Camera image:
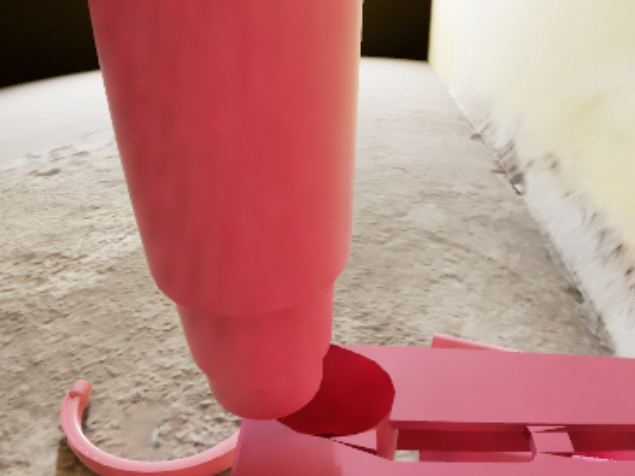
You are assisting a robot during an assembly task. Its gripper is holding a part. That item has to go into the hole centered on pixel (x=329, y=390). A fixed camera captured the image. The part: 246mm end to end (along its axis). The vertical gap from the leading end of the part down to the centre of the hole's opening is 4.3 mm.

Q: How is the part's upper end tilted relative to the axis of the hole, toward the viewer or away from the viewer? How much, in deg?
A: 11° toward
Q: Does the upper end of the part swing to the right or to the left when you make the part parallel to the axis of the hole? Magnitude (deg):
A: 1° right
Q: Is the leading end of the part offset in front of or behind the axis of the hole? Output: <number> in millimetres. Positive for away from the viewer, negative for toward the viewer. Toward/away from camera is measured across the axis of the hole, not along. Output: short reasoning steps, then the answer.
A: Leading end at x=265, y=372, hole at x=329, y=390
Gap along the axis ≈ 4.3 mm
Pushed straight in, it lands at x=266, y=392
Its miss has a component of 0.8 px toward the viewer
Scale that way ≈ 4.16 px/mm
Offset = 0.8 / 4.16 = 0.2 mm
=> -0.2
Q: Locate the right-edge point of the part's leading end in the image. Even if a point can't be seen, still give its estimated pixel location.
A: x=322, y=369
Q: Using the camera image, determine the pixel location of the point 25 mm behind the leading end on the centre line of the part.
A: x=248, y=242
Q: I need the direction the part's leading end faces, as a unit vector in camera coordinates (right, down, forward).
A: [-0.02, 0.64, 0.77]
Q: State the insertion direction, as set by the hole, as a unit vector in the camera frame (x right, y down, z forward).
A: [-0.02, 0.77, 0.64]
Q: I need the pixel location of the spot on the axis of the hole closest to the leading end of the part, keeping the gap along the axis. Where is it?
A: x=329, y=369
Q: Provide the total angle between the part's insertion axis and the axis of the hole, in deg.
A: 11
